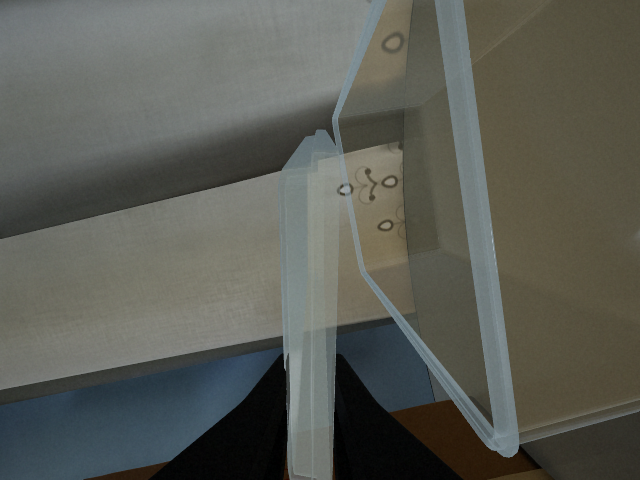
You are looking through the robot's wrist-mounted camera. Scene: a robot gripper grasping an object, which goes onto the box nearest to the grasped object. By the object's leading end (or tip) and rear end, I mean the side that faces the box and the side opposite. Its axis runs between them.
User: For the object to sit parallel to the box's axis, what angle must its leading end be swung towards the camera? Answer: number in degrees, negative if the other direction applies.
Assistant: -1
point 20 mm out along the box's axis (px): (323, 208)
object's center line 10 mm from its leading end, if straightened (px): (307, 253)
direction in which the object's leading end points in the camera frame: [1.00, 0.01, 0.01]

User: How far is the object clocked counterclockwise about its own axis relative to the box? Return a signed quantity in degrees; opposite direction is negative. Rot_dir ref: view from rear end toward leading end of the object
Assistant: -12

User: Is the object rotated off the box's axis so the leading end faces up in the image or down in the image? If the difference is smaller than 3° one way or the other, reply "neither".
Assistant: down

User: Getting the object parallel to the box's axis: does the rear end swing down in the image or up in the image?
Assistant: down
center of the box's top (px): (370, 199)

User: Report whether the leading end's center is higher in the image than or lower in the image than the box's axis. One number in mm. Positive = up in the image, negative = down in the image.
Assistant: -18.5

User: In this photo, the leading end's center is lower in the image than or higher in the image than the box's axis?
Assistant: lower

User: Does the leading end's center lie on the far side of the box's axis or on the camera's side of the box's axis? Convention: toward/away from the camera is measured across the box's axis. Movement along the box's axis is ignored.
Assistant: far side

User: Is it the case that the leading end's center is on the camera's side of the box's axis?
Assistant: no
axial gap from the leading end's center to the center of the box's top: 21.0 mm
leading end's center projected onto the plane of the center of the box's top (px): (367, 241)
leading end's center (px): (327, 249)
